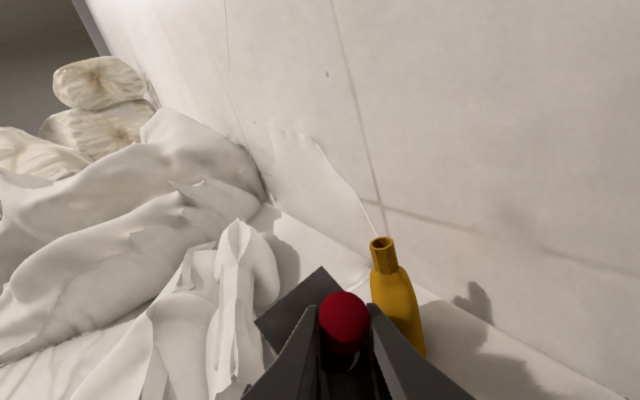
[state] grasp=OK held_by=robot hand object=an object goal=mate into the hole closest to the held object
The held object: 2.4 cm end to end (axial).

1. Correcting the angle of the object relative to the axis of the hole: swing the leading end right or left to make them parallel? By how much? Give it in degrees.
left, 1 deg
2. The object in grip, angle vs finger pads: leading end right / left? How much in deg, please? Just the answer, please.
left, 5 deg
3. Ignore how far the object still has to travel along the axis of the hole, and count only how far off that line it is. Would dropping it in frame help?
Yes
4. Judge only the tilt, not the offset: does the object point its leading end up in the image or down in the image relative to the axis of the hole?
up
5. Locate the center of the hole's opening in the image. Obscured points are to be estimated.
[333, 344]
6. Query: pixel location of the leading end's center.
[343, 328]
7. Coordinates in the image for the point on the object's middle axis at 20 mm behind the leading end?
[349, 318]
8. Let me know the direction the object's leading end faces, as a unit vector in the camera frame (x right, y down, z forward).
[-0.03, 0.52, 0.85]
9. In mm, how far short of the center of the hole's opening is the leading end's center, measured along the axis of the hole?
Unclear when looking along the axis: probably 1 to 14 mm. A look from the side would settle it.
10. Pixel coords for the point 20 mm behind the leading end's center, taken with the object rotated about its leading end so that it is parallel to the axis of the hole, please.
[349, 316]
